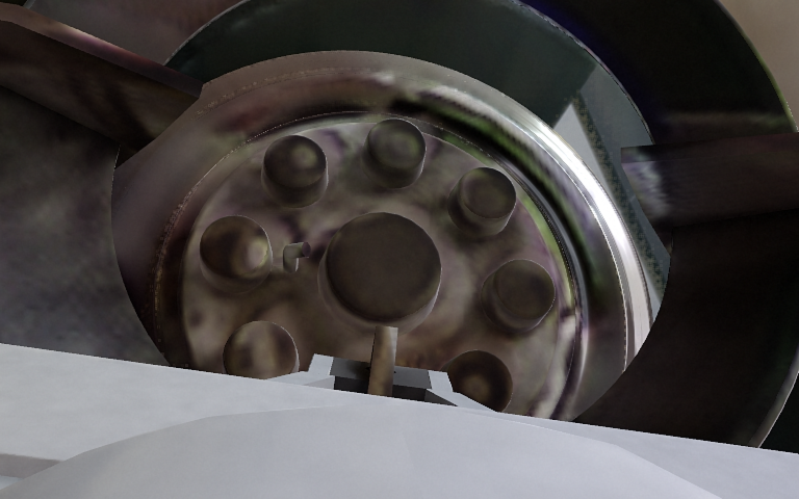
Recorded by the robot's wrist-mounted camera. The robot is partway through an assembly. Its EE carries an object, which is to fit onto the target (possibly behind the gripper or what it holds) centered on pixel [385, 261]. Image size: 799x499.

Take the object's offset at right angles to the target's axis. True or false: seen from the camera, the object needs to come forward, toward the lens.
True
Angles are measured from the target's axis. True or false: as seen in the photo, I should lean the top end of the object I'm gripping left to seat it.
False
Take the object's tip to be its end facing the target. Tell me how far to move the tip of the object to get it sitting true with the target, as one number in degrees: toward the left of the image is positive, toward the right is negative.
3°
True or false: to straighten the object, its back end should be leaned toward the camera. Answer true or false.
false
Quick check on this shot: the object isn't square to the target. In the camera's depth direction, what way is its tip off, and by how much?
Away from the camera, 2°
